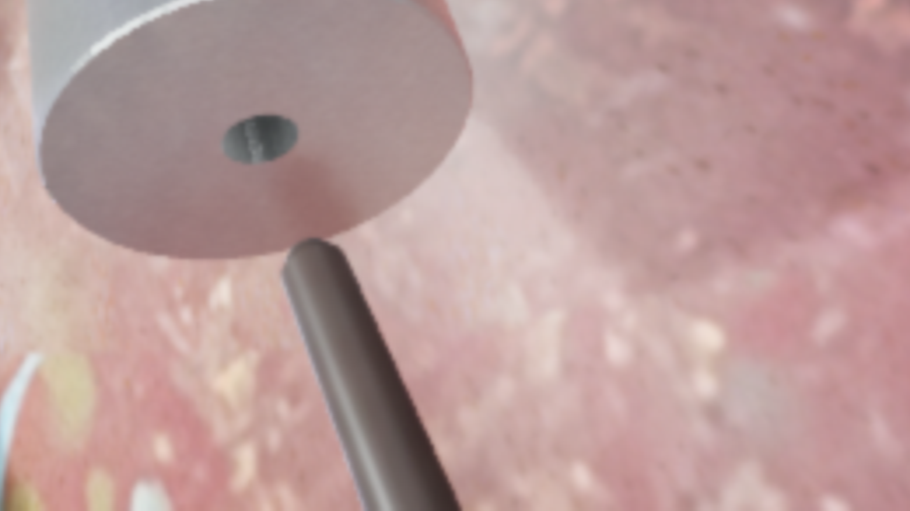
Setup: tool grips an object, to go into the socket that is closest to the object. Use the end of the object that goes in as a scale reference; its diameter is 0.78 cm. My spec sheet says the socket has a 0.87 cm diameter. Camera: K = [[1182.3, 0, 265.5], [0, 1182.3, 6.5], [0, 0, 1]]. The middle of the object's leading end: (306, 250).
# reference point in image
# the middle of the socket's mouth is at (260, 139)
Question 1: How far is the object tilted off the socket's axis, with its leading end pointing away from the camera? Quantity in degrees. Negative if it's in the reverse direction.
2
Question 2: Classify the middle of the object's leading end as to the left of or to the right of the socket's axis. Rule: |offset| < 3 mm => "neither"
neither
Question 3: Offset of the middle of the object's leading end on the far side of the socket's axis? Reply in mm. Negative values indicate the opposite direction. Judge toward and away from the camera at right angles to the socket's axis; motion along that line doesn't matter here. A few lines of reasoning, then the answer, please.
Leading end at (306, 250), socket at (260, 139)
Gap along the axis ≈ 17.8 mm
Pushed straight in, it lands at (273, 109)
Its miss has a component of 26.0 px nearer to the camera
Scale that way ≈ 5.52 px/mm
Offset = 26.0 / 5.52 = 4.7 mm
So: -4.7
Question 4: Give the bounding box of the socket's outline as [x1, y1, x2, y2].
[221, 114, 298, 163]
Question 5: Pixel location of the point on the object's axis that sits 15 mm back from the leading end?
(361, 385)
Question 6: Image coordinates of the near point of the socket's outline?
(254, 116)
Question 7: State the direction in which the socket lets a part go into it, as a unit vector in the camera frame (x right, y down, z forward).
[-0.18, -0.71, 0.68]
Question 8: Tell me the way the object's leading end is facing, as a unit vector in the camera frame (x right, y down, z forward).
[-0.30, -0.65, 0.69]
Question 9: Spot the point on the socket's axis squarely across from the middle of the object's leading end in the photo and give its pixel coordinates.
(290, 279)
